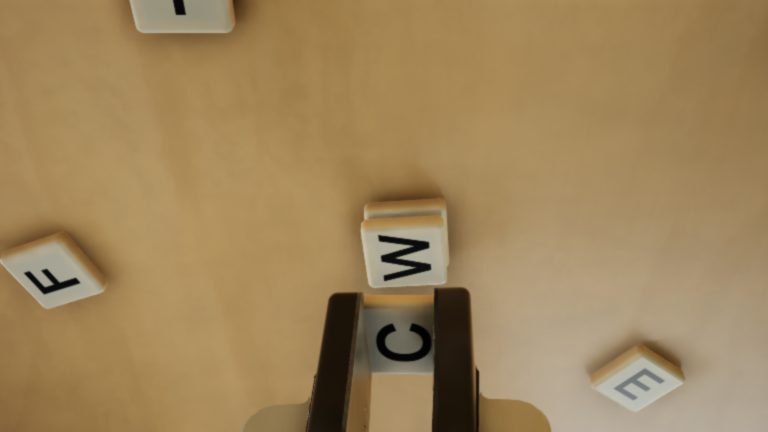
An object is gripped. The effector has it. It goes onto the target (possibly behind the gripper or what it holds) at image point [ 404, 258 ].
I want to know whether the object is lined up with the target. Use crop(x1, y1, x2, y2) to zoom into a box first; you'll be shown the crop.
crop(260, 180, 510, 430)
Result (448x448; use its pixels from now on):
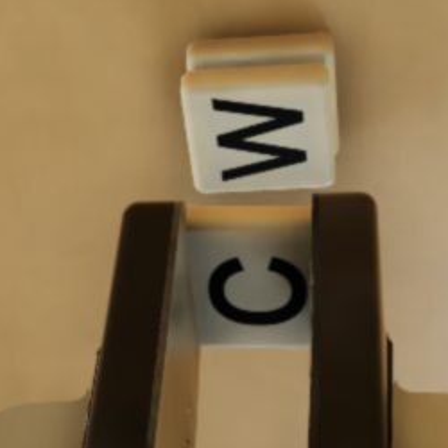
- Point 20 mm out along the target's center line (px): (258, 256)

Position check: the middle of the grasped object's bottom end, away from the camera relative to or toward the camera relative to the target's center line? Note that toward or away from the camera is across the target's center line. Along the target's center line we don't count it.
Away

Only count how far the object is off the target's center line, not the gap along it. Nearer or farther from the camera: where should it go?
nearer

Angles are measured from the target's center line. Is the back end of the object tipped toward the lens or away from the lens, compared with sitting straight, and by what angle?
Toward the lens, 11°

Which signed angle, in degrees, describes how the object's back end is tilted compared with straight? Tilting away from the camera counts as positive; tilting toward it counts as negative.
-11°
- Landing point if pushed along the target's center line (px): (259, 167)

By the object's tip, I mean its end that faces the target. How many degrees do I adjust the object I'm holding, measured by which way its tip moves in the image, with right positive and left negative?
-2°

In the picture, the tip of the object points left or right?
right

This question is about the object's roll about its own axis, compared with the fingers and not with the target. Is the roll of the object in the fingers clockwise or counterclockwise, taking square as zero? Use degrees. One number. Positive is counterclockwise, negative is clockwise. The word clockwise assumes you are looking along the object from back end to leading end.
-2
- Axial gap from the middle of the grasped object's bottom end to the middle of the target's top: 0.0175 m
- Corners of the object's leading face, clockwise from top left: (176, 201), (337, 202), (337, 329), (185, 328)

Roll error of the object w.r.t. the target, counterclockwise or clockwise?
Clockwise

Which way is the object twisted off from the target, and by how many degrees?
Clockwise, 2°
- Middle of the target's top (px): (259, 140)

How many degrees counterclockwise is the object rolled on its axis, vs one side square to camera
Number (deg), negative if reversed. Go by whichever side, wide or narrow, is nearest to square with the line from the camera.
+5
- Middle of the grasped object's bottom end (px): (258, 267)
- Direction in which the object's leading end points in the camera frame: [0.07, -0.47, 0.88]
